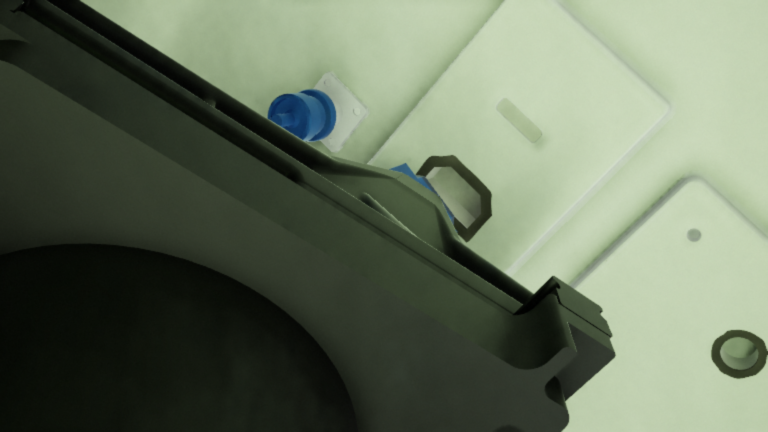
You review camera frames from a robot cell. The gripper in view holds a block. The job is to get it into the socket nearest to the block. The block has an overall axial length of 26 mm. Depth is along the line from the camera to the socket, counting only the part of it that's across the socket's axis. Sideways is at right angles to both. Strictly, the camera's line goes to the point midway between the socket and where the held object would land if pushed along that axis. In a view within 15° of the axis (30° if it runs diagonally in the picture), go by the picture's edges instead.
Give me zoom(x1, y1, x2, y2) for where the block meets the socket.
zoom(350, 90, 510, 250)
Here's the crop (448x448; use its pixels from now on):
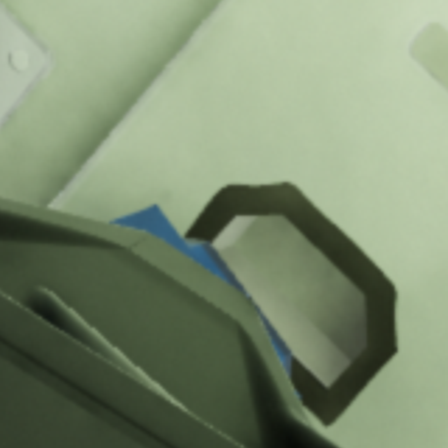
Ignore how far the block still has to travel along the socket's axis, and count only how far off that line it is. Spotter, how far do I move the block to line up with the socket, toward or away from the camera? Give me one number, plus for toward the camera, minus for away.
+1.8 mm
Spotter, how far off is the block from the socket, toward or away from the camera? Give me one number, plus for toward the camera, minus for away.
-1.8 mm
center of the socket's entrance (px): (291, 290)
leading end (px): (218, 322)
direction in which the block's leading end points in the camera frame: [0.39, -0.18, 0.90]
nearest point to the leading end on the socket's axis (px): (237, 318)
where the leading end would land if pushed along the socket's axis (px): (273, 294)
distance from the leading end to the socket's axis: 1.9 mm
